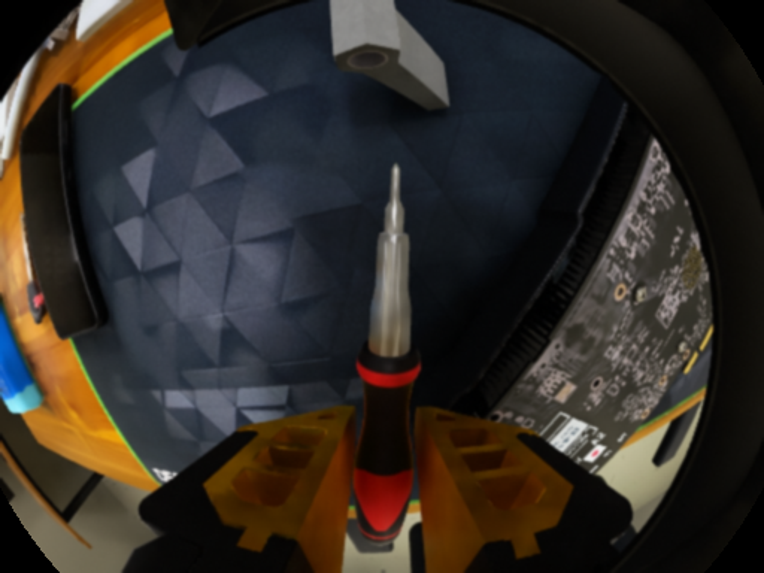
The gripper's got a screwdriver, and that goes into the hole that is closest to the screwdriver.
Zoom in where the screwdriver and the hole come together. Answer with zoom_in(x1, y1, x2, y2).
zoom_in(270, 0, 630, 360)
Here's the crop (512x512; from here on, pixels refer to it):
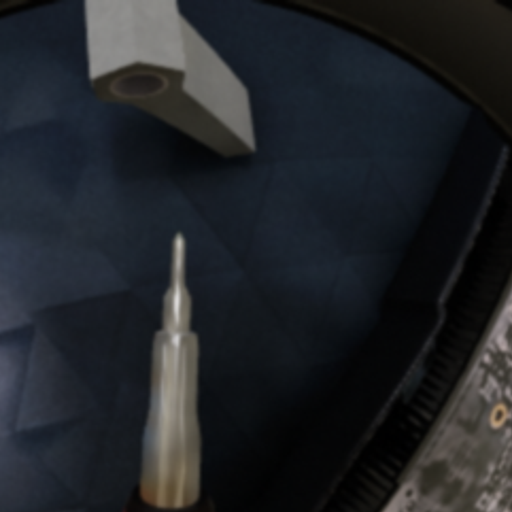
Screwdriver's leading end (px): (179,231)
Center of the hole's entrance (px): (138,85)
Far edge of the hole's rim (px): (140,95)
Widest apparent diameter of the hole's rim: 51 px
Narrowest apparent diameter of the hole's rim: 21 px
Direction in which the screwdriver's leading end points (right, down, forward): [0.03, -0.96, -0.27]
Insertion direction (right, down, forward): [-0.09, -0.95, -0.28]
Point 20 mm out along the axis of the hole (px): (149,198)
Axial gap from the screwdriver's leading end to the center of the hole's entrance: 26 mm
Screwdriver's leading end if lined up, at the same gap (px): (153,235)
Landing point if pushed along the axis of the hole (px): (163,78)

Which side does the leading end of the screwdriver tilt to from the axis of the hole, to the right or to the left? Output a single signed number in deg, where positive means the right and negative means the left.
+7

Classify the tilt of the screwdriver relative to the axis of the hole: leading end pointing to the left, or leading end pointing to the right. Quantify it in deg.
Right, 7°

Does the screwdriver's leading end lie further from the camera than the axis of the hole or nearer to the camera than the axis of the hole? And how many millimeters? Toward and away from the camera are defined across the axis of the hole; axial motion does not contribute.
Nearer, 2 mm

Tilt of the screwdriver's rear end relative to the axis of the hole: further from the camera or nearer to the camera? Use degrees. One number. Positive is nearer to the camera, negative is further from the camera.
+1
